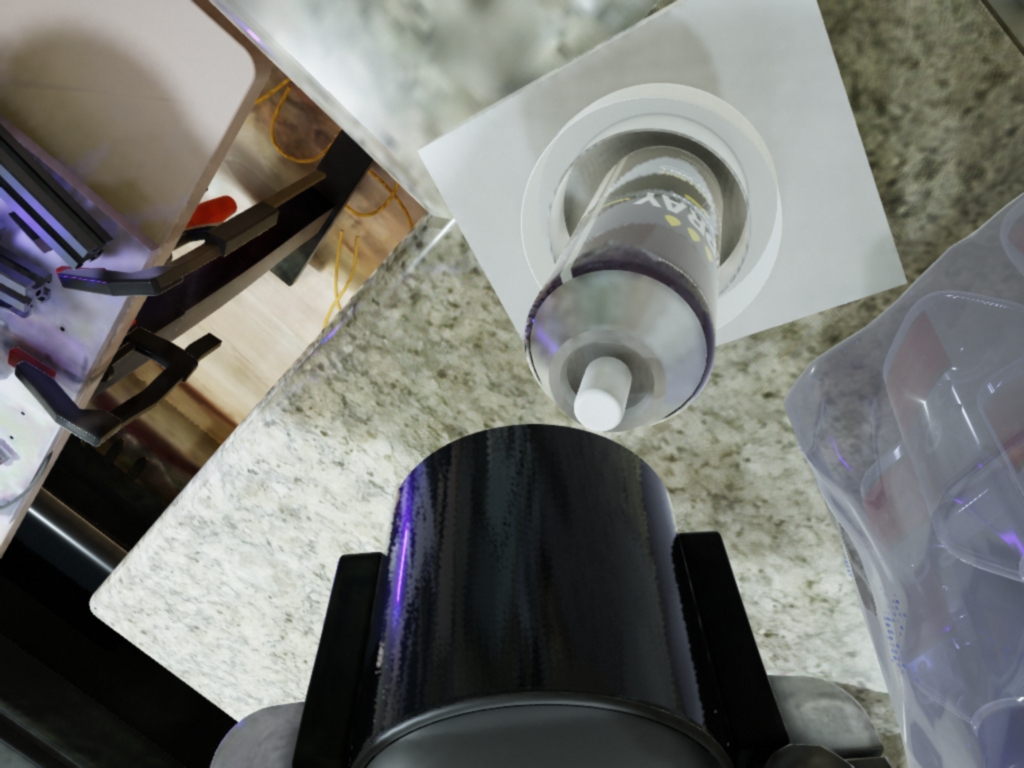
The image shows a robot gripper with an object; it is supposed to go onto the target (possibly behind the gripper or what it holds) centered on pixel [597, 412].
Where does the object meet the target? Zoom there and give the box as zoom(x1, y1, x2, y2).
zoom(370, 300, 820, 750)
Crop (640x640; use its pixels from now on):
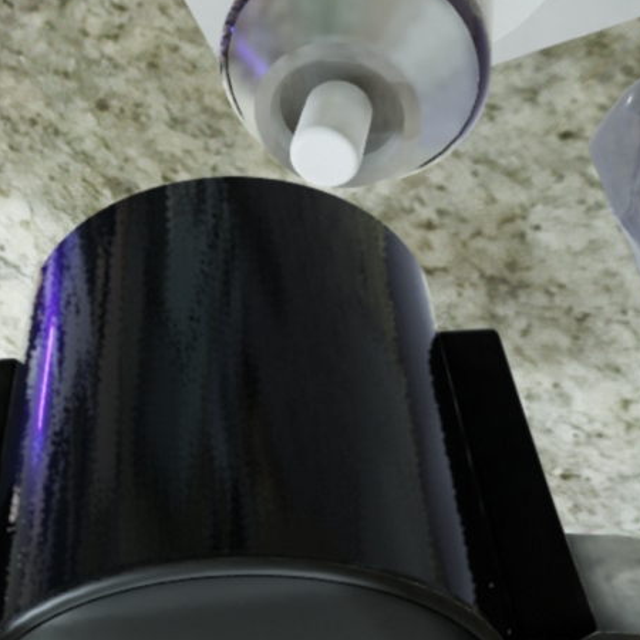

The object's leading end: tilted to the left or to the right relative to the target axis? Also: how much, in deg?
16 deg left

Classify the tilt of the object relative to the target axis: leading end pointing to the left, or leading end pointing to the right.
left

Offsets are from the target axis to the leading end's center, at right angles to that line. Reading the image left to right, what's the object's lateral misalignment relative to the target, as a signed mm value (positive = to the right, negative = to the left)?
-5.4 mm

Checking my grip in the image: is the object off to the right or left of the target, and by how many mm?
Left, 5.4 mm

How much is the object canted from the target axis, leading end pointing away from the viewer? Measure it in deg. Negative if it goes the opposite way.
-1

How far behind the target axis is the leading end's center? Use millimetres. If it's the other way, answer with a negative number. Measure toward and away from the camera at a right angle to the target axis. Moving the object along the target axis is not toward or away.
-1.1
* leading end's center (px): [229, 331]
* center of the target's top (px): [323, 160]
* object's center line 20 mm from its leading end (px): [233, 464]
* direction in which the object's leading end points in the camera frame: [0.00, -0.59, 0.81]
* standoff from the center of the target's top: 46.2 mm
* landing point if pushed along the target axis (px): [294, 144]
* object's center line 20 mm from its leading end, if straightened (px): [187, 450]
